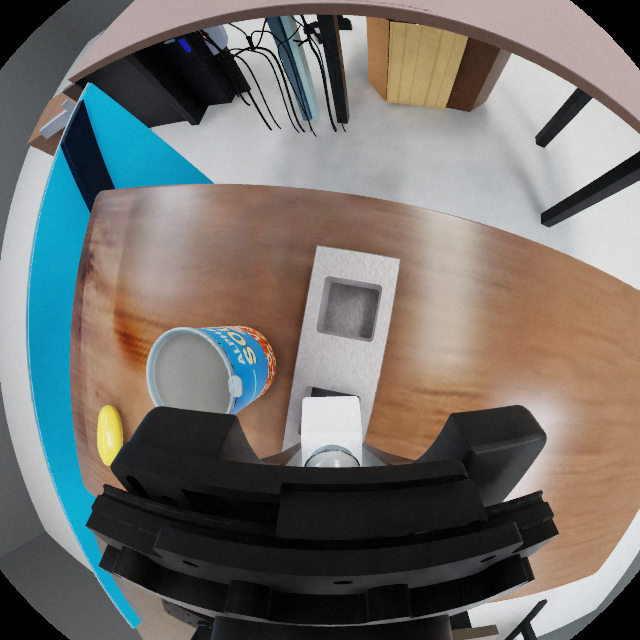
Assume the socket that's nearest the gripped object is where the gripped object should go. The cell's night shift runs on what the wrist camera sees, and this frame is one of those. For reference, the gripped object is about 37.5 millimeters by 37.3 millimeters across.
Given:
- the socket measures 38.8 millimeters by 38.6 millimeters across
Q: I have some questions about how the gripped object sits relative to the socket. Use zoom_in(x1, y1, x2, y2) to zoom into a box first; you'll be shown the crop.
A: zoom_in(270, 370, 400, 500)
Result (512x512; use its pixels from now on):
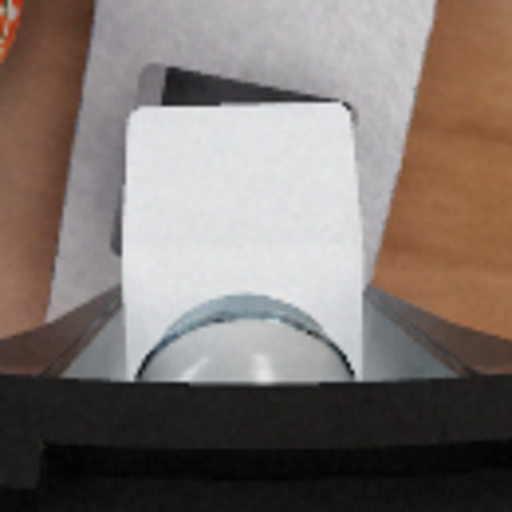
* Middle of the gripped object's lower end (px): (241, 203)
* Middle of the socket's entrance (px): (230, 184)
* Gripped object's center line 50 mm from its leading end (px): (244, 344)
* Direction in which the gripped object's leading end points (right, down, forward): [0.03, -0.03, 1.00]
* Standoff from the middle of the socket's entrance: 3.5 mm
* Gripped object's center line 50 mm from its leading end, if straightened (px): (198, 333)
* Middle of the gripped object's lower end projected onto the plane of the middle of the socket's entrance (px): (243, 196)
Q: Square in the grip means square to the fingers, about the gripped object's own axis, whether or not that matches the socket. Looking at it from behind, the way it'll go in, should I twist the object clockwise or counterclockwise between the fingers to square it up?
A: clockwise
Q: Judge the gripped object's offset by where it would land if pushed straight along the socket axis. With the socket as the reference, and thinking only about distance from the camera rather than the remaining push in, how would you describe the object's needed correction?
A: Closer to the camera
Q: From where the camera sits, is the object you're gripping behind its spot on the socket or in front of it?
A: Behind
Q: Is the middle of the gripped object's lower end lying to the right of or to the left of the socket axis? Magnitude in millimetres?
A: Right, 2.8 mm
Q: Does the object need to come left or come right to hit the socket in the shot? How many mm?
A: Left, 2.8 mm
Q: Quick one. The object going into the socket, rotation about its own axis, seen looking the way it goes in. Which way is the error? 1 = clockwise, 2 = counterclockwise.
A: 2
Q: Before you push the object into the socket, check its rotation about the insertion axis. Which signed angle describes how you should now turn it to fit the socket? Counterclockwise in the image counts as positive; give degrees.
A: -12°
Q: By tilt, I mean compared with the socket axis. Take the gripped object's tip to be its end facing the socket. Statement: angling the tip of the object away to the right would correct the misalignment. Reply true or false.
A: true
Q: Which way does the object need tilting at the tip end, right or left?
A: Right
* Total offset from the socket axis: 3.1 mm
